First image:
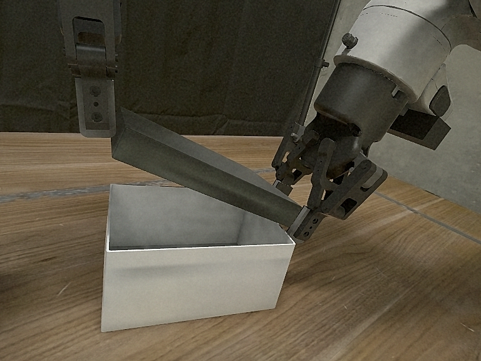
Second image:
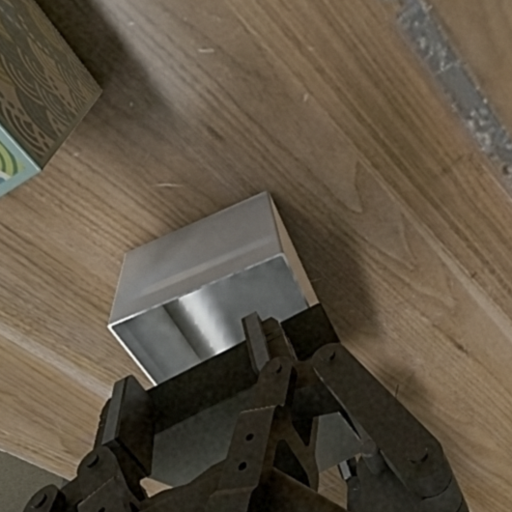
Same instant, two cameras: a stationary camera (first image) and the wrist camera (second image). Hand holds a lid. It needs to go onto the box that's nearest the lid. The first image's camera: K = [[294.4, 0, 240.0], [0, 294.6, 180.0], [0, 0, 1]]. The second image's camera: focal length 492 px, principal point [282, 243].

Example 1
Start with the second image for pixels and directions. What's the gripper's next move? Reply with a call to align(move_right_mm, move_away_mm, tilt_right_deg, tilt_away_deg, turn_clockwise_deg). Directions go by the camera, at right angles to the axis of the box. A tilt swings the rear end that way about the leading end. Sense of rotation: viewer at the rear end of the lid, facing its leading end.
align(-6.7, 7.3, -11, -17, 1)
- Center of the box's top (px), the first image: [198, 212]
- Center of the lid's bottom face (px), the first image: [197, 175]
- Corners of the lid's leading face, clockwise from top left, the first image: [109, 126], [241, 184], [291, 228], [111, 158]
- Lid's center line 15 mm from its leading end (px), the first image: [205, 161]
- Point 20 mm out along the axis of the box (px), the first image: [202, 193]
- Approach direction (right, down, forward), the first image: [-0.22, 0.90, 0.37]
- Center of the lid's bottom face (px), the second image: [266, 411]
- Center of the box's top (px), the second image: [250, 378]
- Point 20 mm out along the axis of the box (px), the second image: [253, 402]
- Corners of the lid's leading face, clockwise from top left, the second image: [97, 414], [321, 300], [374, 409], [231, 481]
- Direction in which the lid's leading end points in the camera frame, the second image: [-0.35, -0.69, 0.63]
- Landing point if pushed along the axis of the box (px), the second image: [260, 368]
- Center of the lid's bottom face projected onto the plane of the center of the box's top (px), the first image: [191, 207]

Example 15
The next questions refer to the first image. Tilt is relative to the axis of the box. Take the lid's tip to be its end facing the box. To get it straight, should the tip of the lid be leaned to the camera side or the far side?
Lean it 11.8° to the far side.

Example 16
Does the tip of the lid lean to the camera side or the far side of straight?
It leans to the camera side, by 11.8°.
